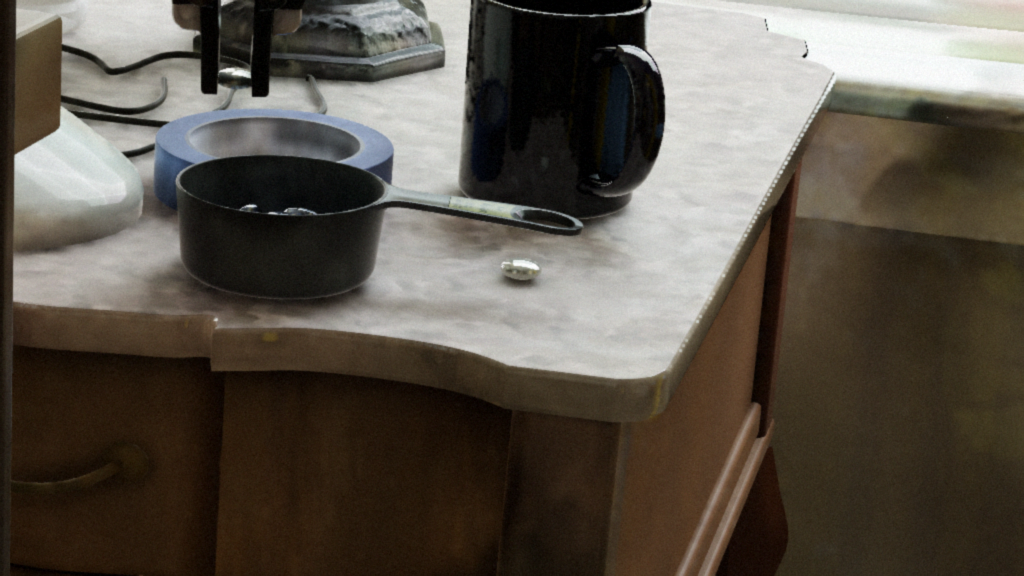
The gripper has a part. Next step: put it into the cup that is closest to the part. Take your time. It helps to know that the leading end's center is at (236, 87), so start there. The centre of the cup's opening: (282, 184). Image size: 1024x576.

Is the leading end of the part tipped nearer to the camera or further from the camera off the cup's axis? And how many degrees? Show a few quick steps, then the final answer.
If it were straight, the part would be seen about 75° from end-on
It's seen about 75° from end-on
Its upper end leans 75 - 75 = 0°
Answer: 0 degrees

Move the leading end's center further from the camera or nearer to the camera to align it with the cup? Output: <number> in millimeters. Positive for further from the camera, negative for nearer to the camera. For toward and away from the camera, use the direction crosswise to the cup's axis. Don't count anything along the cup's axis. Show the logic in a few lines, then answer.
Leading end at (236, 87), cup at (282, 184)
Gap along the axis ≈ 37.5 mm
Pushed straight in, it lands at (231, 175)
Its miss has a component of 6.4 px further from the camera
Scale that way ≈ 0.7 px/mm
Offset = 6.4 / 0.7 = 9.1 mm
Answer: -9.1

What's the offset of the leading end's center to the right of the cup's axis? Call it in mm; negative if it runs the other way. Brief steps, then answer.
Leading end at (236, 87), cup at (282, 184)
Gap along the axis ≈ 37.5 mm
Pushed straight in, it lands at (231, 175)
Its miss has a component of 51.2 px to the left
Scale that way ≈ 2.43 px/mm
Offset = 51.2 / 2.43 = 21.1 mm
Answer: -21.1

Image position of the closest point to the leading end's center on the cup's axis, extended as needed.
(287, 96)
